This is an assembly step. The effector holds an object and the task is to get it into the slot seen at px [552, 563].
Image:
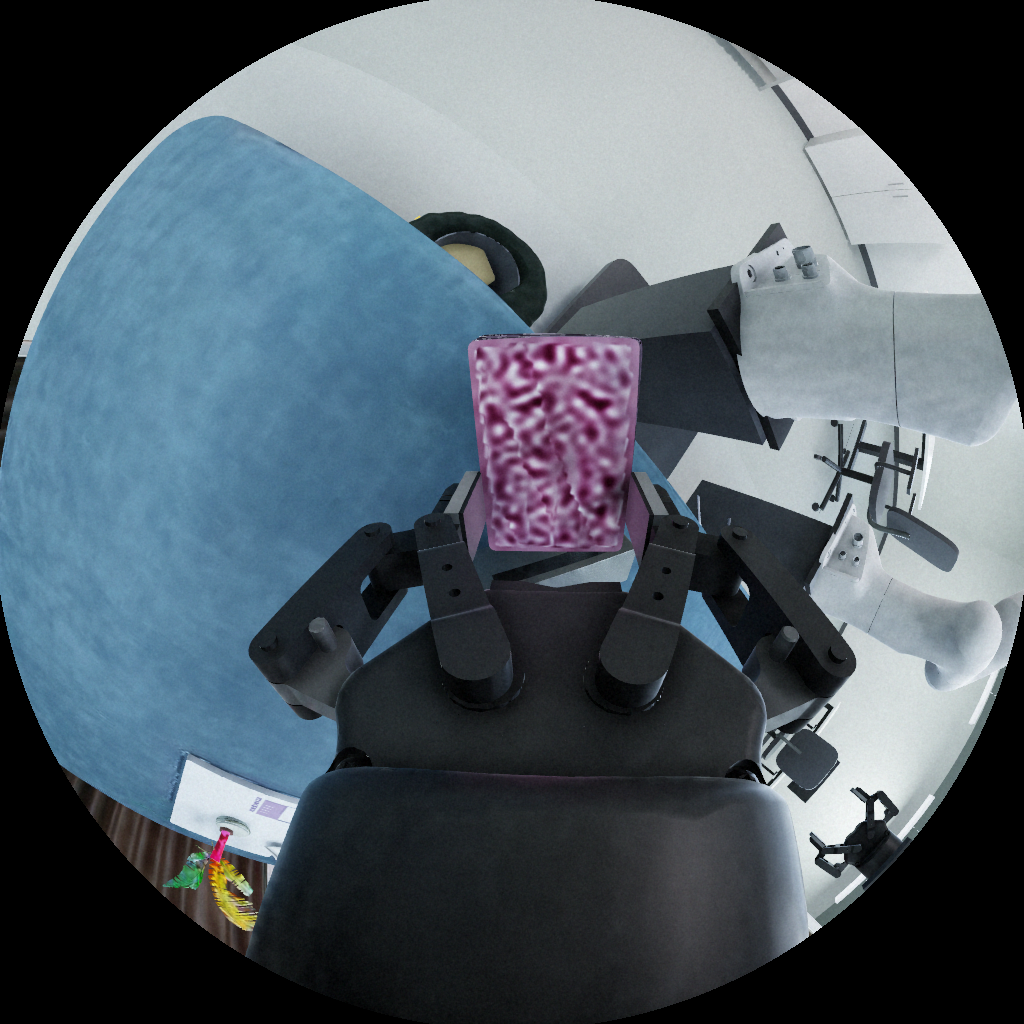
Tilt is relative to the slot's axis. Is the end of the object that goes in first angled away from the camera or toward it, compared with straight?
toward
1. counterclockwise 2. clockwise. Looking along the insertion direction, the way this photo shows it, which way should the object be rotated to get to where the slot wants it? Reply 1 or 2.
1
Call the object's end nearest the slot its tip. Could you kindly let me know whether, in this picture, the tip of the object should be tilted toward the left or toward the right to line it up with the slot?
The tip should be tilted toward the left.
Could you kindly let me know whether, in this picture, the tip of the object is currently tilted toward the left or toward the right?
The tip is tilted toward the right.
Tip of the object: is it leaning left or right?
Right.
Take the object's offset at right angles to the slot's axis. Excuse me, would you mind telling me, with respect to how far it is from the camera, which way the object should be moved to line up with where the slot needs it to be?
Farther from the camera
